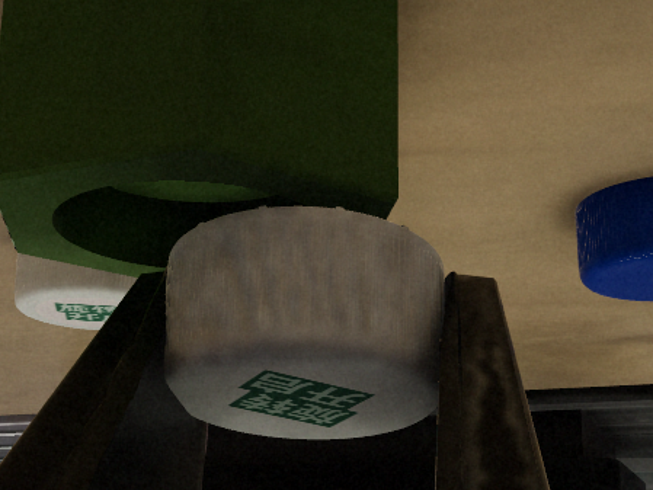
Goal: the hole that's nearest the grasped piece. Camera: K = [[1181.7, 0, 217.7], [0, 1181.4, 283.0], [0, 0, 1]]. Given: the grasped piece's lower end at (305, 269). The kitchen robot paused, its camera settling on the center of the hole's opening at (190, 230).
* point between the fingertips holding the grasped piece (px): (299, 270)
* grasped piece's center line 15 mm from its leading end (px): (299, 398)
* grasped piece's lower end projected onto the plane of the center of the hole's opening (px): (305, 224)
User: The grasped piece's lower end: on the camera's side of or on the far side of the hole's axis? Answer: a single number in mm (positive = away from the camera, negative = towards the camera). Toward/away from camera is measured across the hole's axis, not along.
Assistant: -3
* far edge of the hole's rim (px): (194, 270)
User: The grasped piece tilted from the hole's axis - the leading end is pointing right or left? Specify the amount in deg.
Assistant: right, 2°
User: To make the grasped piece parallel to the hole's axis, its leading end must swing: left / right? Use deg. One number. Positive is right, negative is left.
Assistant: -2
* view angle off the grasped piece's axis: 64°
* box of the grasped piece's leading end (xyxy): [169, 203, 443, 322]
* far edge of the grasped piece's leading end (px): (297, 322)
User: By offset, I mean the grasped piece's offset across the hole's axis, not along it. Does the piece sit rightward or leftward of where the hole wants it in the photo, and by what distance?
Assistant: Rightward, 13 mm
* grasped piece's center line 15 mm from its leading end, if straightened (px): (302, 403)
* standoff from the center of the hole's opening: 5 mm
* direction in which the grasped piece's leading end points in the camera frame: [0.07, -0.91, 0.42]
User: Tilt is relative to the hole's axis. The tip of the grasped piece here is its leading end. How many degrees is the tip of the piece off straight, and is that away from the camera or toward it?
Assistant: 9°, away from the camera
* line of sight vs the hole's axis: 72°
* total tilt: 9°
